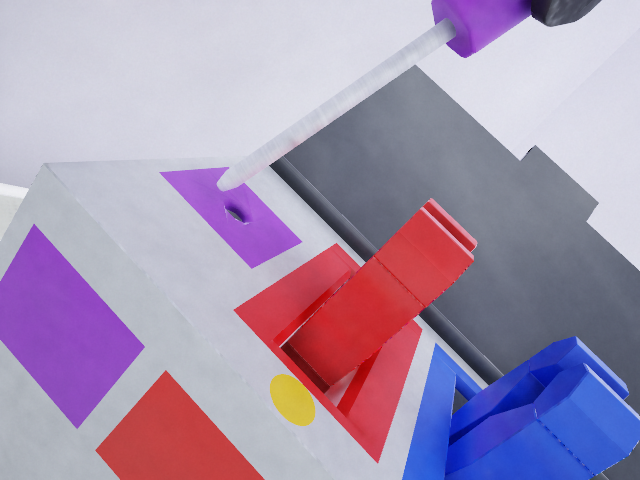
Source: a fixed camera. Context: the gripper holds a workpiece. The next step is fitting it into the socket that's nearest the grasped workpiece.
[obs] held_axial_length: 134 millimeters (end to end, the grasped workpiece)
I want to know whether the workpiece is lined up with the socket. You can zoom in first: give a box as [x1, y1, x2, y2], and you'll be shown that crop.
[140, 80, 340, 280]
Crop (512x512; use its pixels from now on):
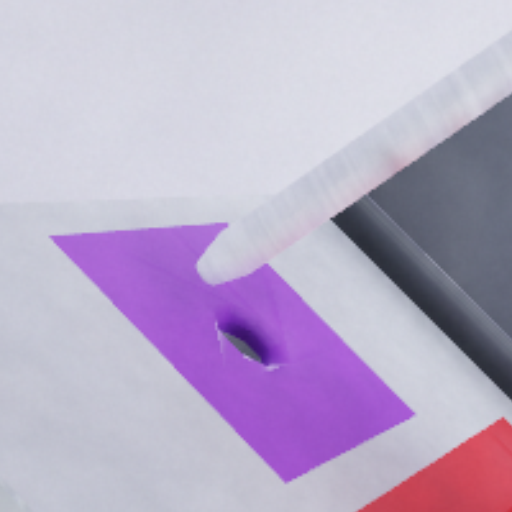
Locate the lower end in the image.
(202, 275)
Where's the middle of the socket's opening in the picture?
(252, 334)
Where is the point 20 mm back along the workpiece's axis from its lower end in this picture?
(366, 162)
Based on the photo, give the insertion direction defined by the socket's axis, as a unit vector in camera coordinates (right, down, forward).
[-0.63, 0.68, 0.36]
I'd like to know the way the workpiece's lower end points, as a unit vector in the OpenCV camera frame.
[-0.83, 0.56, 0.07]
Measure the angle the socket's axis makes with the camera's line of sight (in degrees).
64.8
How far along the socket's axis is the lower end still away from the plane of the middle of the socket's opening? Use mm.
6 mm
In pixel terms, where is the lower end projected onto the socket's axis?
(281, 298)
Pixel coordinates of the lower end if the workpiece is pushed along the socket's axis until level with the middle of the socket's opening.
(172, 315)
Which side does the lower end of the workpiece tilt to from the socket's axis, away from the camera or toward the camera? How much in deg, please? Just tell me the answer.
13.7° toward
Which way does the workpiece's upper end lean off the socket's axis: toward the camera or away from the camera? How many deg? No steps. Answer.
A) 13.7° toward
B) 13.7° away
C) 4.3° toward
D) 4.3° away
B
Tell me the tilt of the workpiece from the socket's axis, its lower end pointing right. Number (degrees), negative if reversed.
-16.7
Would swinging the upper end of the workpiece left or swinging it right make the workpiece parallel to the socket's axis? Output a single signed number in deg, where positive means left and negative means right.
16.7
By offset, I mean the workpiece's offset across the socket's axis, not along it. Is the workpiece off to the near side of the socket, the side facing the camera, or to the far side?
near
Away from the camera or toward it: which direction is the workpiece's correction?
Away from the camera.
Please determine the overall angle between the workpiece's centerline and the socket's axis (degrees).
21.5
